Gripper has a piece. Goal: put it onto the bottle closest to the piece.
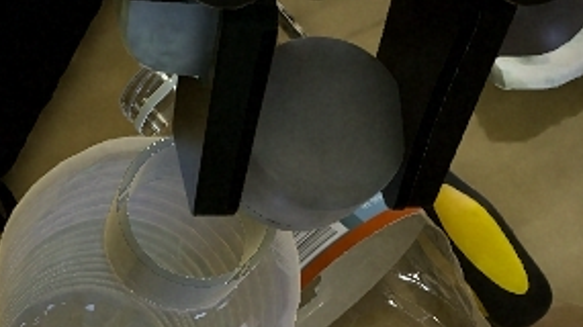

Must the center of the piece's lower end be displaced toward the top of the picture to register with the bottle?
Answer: no

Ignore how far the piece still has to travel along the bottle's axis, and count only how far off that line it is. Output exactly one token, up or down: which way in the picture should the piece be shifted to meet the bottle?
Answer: down

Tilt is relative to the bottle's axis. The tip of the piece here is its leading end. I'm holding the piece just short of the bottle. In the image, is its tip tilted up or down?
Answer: Up

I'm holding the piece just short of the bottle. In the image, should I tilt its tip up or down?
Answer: Down
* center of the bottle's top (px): (199, 208)
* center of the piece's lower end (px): (294, 151)
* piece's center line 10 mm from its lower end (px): (313, 131)
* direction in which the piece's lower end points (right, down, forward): [-0.12, 0.10, 0.99]
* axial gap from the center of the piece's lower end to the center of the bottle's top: 3.5 mm
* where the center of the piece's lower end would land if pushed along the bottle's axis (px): (288, 159)
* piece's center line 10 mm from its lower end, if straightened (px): (315, 125)
